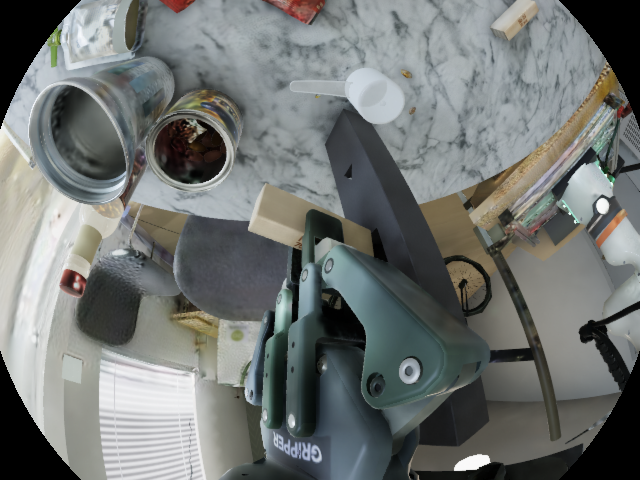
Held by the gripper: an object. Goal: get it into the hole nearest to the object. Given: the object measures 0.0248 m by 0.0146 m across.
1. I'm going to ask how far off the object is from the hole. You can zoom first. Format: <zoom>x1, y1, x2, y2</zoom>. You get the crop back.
<zoom>230, 160, 430, 360</zoom>
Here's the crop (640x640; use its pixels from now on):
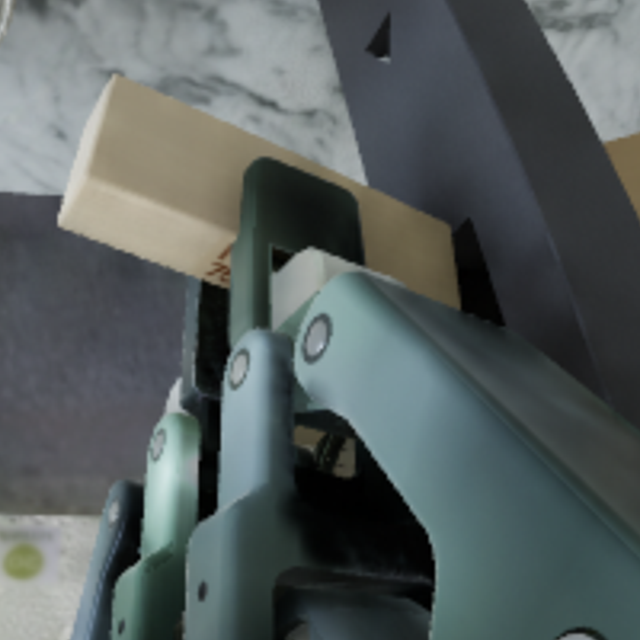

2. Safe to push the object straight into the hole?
Not yet. Swing the object's tail end 13° down in the image, pivoting on its leading end. Move the object 4.3 mm closer to the camera. Then push it straight in.

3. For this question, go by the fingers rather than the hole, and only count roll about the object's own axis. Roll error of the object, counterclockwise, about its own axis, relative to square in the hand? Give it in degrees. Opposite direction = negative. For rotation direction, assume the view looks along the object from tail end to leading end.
-4

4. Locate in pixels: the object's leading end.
(434, 289)

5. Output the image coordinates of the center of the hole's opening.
(463, 297)

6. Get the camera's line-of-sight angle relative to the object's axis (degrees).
55°

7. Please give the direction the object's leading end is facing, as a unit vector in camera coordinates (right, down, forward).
[0.85, 0.34, 0.40]

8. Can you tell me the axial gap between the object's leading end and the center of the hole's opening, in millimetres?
4.4 mm

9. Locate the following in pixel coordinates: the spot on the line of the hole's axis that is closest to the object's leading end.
(446, 295)

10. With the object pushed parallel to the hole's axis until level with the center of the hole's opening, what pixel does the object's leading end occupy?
(452, 291)

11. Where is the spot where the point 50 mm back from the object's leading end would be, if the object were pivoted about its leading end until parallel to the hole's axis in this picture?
(198, 263)
